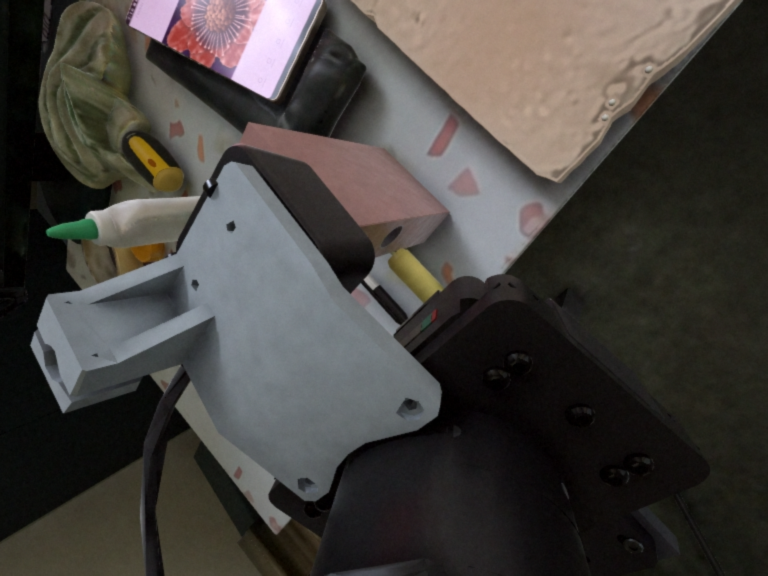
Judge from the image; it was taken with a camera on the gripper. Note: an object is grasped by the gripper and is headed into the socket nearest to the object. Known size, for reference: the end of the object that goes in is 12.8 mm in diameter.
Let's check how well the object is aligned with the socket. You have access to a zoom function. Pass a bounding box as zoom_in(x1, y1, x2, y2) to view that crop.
zoom_in(370, 220, 480, 330)
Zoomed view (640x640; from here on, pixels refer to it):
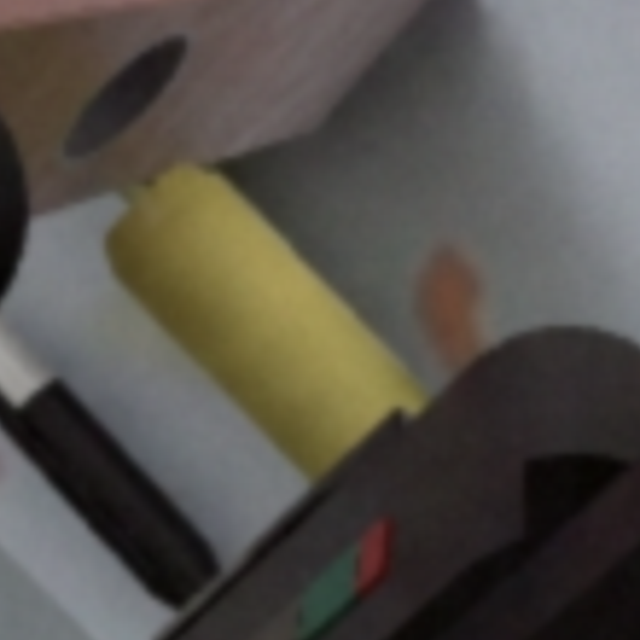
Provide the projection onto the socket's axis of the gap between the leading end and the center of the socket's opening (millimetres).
6.2
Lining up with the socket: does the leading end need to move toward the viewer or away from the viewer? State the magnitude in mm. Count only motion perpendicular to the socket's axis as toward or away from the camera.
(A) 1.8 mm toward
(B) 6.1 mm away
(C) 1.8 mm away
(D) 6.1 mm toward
D
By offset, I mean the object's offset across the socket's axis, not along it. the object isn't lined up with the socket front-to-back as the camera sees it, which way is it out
back, away from the camera
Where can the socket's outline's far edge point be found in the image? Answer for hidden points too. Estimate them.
[140, 115]
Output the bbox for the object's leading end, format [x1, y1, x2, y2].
[96, 158, 190, 250]
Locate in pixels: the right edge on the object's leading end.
[190, 158]
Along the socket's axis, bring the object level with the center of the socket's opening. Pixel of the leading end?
[95, 154]
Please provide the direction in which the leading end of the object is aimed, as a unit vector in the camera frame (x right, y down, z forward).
[-0.68, -0.72, 0.11]
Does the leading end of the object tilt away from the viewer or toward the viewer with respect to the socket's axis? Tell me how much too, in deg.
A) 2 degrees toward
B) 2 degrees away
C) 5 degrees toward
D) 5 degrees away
C
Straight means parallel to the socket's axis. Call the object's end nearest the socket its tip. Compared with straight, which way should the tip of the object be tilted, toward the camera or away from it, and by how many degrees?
Away from the camera, 5°
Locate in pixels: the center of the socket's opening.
[125, 98]
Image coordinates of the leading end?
[143, 204]
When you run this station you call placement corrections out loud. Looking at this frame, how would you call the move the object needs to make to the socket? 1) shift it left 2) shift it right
2
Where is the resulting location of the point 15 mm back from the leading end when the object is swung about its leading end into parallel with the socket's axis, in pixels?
[260, 326]
